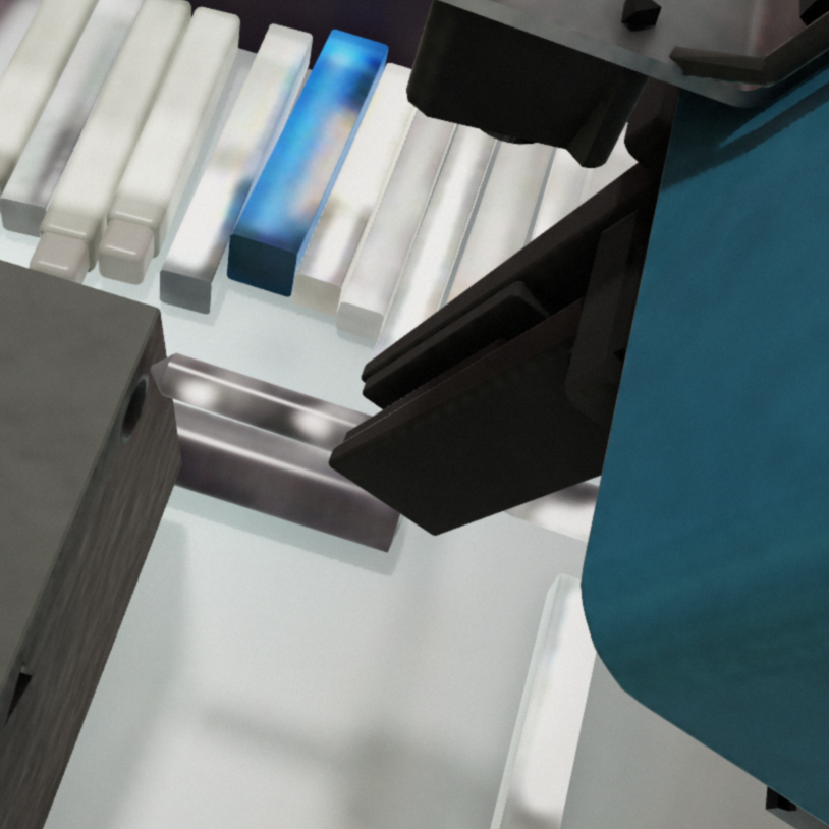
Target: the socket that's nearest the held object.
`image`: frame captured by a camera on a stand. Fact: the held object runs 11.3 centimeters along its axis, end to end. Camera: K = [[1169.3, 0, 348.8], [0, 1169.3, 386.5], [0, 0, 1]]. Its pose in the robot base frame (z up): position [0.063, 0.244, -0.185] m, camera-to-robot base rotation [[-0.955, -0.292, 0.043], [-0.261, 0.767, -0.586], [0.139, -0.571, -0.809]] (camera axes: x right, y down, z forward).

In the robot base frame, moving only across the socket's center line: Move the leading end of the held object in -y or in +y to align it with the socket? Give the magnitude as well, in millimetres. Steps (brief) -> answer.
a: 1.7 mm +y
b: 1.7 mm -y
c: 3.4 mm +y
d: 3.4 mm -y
Move down in the image ≈ 7.8 mm, along [0.00, 0.84, -0.54]
Move away from the camera ≈ 5.8 mm, along [0.00, -0.54, -0.84]
y: 7.8 × 0.84 + 5.8 × -0.54 = 3.4 mm
Answer: c

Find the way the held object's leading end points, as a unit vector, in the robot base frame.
[1.00, -0.02, 0.00]

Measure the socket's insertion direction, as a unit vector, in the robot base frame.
[1.00, 0.00, 0.00]

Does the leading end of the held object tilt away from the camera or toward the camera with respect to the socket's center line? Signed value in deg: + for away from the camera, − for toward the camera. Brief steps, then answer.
If it were straight, the held object would be seen about 78° from end-on
It's seen about 77° from end-on
Its back end leans 78 - 77 = 1° toward the camera, so its leading end points away from the camera
Answer: +1

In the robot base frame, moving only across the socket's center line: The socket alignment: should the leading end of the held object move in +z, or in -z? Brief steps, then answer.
Move down in the image ≈ 7.8 mm, along [0.00, 0.84, -0.54]
Move away from the camera ≈ 5.8 mm, along [0.00, -0.54, -0.84]
z: 7.8 × -0.54 + 5.8 × -0.84 = -9.1 mm
Answer: -z

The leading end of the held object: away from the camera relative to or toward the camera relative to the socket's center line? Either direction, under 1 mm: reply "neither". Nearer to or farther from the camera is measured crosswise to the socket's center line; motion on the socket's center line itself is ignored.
toward

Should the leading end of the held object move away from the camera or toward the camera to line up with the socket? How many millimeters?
5.8 mm away

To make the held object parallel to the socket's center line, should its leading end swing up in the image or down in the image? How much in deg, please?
1 degree down

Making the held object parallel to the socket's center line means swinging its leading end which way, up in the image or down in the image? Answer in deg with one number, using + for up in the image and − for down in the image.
-1
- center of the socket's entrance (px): x=134, y=408
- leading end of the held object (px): x=151, y=368
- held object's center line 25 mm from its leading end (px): x=285, y=412
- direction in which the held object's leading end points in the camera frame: [-0.95, -0.31, 0.06]
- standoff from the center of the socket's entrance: 1.9 mm
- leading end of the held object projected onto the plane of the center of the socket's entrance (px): x=141, y=364
